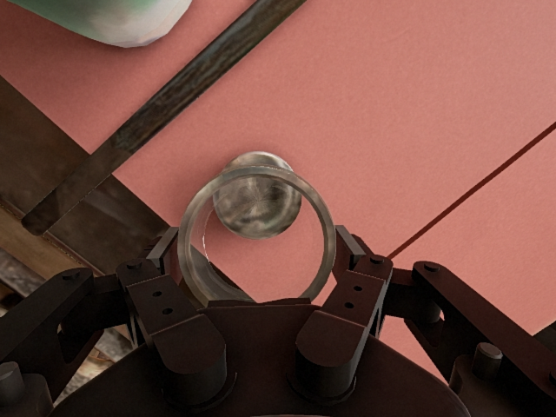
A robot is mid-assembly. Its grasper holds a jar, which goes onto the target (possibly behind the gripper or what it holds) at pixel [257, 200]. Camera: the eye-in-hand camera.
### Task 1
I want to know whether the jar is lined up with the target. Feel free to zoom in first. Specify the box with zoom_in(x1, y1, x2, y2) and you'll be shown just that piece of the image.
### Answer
zoom_in(100, 150, 340, 390)
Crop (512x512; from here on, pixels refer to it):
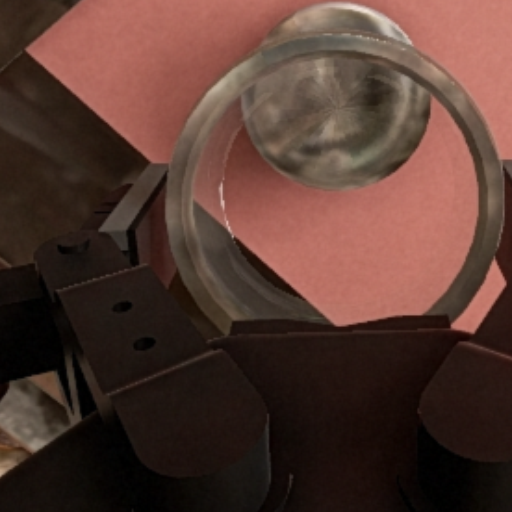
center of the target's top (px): (336, 107)
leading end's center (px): (339, 187)
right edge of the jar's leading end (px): (459, 191)
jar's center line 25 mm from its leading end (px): (339, 191)
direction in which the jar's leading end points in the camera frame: [-0.06, 0.06, 1.00]
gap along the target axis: 45.8 mm
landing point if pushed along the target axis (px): (341, 137)
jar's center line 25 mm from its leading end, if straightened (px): (339, 227)
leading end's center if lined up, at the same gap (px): (333, 151)

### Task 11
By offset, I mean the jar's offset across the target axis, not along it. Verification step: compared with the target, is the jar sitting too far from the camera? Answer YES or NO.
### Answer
YES

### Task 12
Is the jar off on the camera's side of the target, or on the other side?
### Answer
the other side

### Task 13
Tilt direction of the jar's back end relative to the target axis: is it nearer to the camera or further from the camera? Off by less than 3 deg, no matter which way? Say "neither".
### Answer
nearer

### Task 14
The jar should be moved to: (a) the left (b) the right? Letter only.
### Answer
a

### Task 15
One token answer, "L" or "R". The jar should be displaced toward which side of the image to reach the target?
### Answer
L

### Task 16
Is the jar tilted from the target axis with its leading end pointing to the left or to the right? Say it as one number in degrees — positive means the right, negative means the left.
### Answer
1
